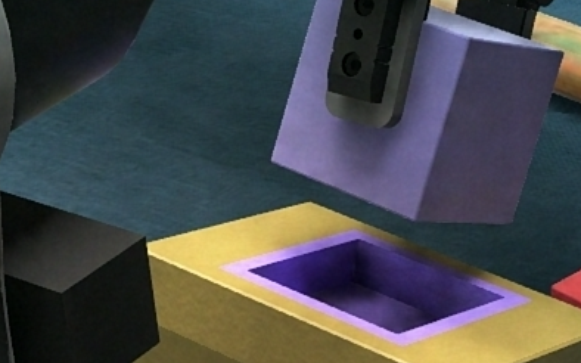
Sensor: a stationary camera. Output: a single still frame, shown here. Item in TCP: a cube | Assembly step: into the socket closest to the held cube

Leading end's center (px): (391, 193)
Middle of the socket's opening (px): (377, 284)
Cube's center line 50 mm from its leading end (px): (444, 18)
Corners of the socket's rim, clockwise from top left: (246, 270), (358, 238), (505, 297), (397, 334)
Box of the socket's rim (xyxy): [246, 238, 505, 334]
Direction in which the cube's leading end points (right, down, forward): [-0.27, 0.94, 0.20]
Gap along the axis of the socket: 20.1 mm
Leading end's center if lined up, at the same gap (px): (389, 214)
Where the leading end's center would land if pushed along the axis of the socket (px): (379, 261)
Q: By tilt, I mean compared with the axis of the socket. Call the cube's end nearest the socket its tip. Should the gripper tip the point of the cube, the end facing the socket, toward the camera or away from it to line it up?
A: Away from it
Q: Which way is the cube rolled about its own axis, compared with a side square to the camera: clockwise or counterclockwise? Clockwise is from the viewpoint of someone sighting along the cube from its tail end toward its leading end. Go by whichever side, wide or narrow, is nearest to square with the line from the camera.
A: Clockwise
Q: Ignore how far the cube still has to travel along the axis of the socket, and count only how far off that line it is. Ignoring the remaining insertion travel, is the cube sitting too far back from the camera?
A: Yes.
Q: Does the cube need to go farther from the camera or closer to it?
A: Closer to the camera, by 18.6 mm.
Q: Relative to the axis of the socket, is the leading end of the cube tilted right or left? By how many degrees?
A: Left, 7°
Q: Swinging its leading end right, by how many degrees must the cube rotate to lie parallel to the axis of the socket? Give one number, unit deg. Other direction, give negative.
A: +7
